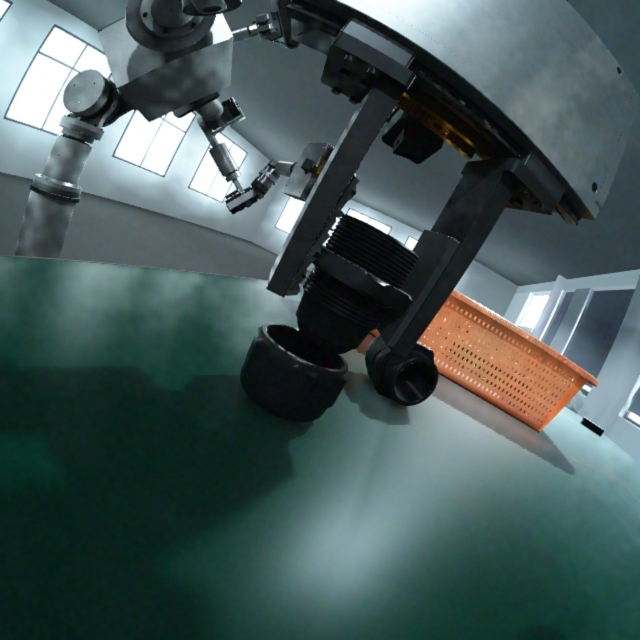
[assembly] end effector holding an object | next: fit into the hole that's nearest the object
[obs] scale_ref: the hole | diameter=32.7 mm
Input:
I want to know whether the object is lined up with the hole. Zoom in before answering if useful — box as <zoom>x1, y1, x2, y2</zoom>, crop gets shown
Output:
<zoom>200, 210, 410, 420</zoom>
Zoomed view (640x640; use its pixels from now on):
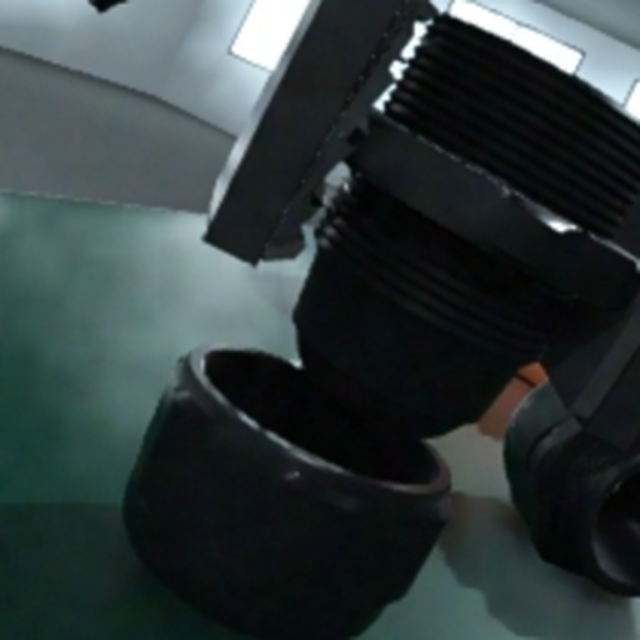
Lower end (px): [370, 394]
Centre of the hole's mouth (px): [322, 413]
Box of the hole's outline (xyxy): [205, 350, 436, 483]
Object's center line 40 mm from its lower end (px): [529, 116]
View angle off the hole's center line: 74°
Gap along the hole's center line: 5.3 mm
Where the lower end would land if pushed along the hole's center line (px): [352, 429]
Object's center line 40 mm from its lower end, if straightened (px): [515, 110]
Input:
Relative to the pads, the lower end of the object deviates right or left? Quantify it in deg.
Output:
0°
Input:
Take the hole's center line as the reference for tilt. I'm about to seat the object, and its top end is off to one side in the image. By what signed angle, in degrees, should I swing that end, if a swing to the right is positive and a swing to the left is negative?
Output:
-3°
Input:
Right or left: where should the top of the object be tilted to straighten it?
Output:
left
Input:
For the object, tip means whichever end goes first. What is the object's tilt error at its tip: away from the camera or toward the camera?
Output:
The tip is off by 2° away from the camera.
